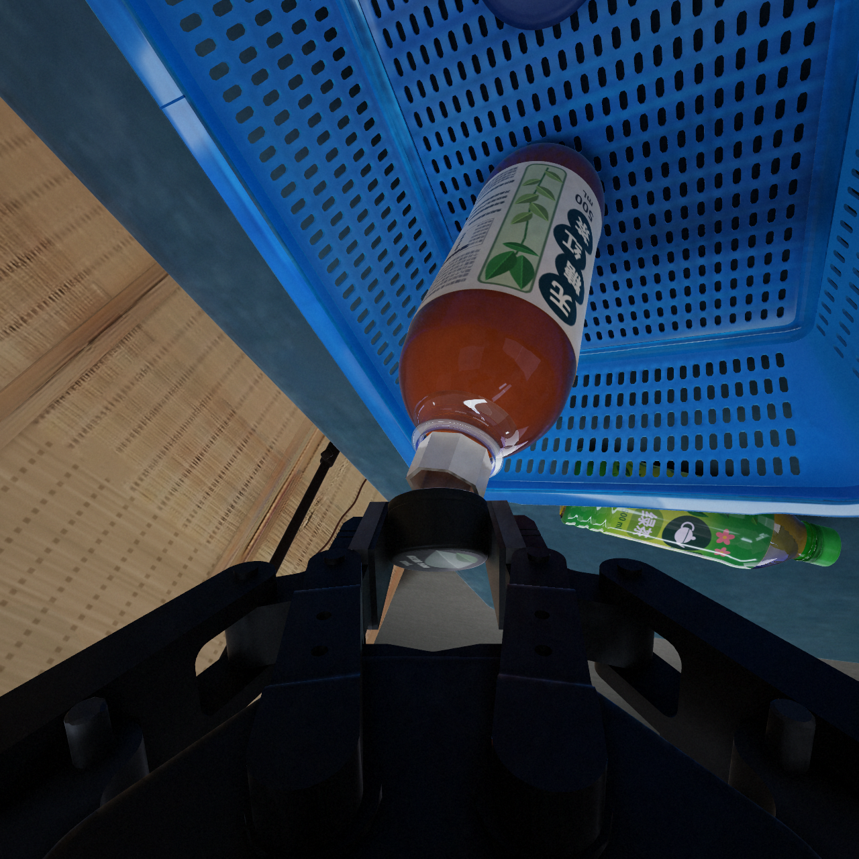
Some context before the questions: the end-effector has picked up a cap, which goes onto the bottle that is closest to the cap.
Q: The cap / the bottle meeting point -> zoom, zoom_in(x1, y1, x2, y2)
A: zoom_in(380, 450, 530, 600)
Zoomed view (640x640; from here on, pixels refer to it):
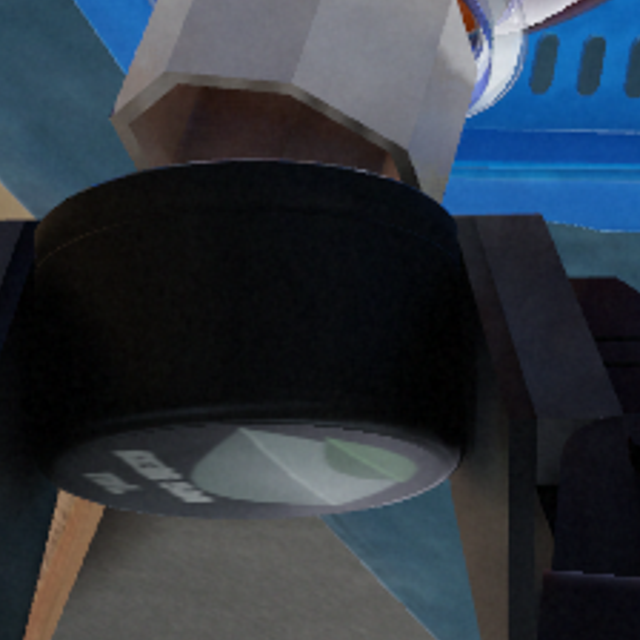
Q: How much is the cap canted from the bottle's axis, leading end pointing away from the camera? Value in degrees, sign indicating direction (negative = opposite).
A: -6
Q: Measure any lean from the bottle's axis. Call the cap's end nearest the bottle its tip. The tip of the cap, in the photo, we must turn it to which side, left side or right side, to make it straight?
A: right
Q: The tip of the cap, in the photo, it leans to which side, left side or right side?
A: left
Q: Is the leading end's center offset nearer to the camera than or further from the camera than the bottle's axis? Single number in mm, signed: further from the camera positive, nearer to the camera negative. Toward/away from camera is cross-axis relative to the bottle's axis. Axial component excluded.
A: 0.0
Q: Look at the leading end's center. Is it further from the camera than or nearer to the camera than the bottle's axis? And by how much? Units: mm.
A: 0.0 mm
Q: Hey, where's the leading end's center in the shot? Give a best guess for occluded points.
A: [245, 237]
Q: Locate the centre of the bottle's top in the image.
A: [271, 172]
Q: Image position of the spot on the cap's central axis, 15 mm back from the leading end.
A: [249, 444]
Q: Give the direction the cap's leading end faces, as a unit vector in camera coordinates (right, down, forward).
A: [-0.01, -0.87, 0.49]
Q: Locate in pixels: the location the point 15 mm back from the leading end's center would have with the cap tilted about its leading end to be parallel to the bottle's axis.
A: [181, 424]
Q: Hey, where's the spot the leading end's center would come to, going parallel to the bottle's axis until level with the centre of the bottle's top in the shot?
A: [268, 171]
